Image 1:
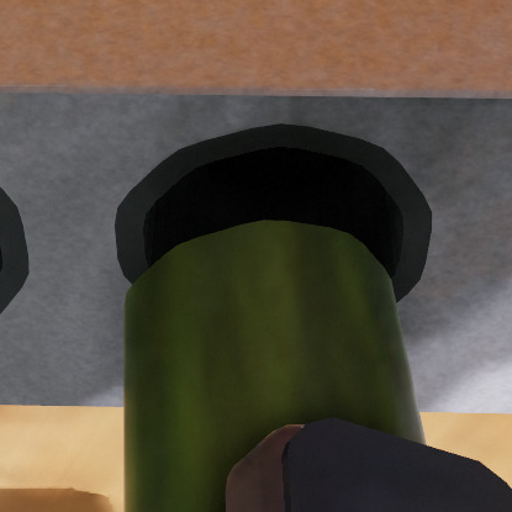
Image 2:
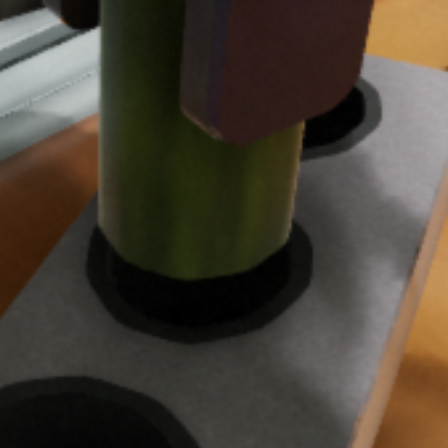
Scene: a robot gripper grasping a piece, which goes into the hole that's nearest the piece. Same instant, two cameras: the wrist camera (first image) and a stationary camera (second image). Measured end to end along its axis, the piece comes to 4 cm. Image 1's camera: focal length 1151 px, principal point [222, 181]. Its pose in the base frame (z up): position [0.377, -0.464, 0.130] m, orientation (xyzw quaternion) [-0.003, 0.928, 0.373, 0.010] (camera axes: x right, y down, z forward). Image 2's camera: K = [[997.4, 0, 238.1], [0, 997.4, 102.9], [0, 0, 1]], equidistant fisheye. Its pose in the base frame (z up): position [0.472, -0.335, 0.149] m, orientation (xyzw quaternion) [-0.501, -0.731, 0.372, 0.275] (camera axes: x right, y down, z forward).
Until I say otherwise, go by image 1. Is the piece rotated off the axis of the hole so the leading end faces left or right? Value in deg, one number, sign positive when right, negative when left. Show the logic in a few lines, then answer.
Leading end at [260, 313]
10 mm back along its center line: [269, 396]
If it were straight, that would be at [261, 395]
The difference has a component of 8.6 px right
At about 10.61 px/mm, that's 8.6 / 10.61 = 0.8 mm
Its tail end leans asin(0.8 / 10) = 5° that way, so its leading end points left
Answer: -5

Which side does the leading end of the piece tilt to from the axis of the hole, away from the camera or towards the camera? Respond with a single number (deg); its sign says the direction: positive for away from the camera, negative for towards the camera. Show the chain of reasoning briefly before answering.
If it were straight, the piece would be seen about 50° from end-on
It's seen about 52° from end-on
Its tail end leans 52 - 50 = 2° away from the camera, so its leading end points towards the camera
Answer: -2

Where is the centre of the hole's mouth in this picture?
[275, 244]

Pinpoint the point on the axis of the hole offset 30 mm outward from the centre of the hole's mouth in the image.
[279, 495]

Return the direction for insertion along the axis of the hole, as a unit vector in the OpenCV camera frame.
[0.02, -0.69, 0.72]

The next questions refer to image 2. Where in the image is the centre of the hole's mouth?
[198, 256]

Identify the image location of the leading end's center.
[194, 215]

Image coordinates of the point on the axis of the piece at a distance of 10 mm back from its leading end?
[197, 156]

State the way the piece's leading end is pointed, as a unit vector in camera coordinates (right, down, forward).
[-0.08, 0.86, 0.51]

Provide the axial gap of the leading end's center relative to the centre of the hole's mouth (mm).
9.4 mm

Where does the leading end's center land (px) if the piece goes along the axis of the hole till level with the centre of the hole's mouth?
[194, 263]

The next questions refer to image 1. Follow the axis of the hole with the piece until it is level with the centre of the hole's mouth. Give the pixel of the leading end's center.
[260, 244]
